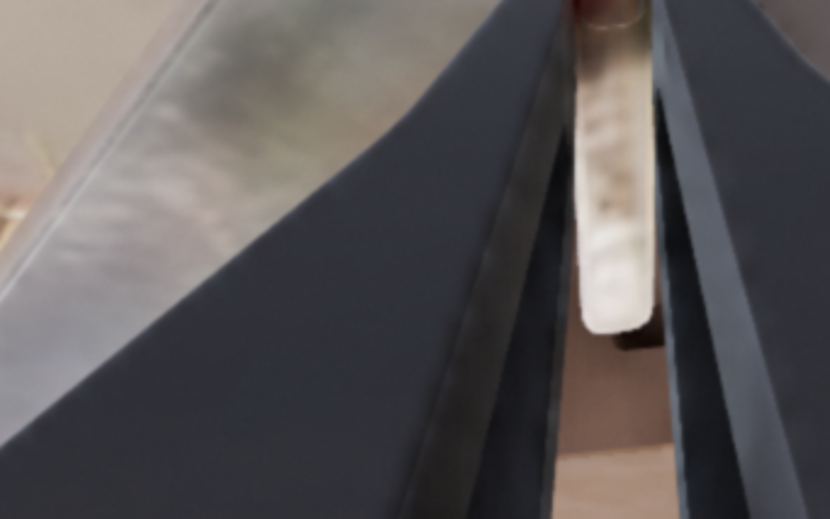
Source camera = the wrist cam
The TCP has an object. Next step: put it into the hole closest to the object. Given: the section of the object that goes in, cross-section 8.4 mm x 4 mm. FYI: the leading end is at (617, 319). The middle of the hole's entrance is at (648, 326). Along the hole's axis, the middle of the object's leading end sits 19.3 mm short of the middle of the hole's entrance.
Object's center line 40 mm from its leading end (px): (611, 82)
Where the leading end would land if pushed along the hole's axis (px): (639, 399)
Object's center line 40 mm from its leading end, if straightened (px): (556, 101)

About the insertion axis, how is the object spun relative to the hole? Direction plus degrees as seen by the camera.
CCW 7.3°

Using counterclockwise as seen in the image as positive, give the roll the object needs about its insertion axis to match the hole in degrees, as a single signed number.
-7.3

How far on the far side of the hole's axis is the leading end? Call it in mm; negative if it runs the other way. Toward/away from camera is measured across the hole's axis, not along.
-8.3

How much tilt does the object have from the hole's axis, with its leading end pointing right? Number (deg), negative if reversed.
-8.1
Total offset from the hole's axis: 9.1 mm
